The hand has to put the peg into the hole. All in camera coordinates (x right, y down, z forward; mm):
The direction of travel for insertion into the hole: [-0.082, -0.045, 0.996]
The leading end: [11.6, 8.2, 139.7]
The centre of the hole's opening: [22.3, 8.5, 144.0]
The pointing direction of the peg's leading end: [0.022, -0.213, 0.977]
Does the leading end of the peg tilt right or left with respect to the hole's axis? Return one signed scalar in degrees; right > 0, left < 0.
6
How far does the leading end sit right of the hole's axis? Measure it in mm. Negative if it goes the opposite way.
-11.0
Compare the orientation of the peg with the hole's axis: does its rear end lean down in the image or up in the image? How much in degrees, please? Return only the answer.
Down, 10°
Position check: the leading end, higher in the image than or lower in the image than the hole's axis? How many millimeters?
Higher, 0.6 mm
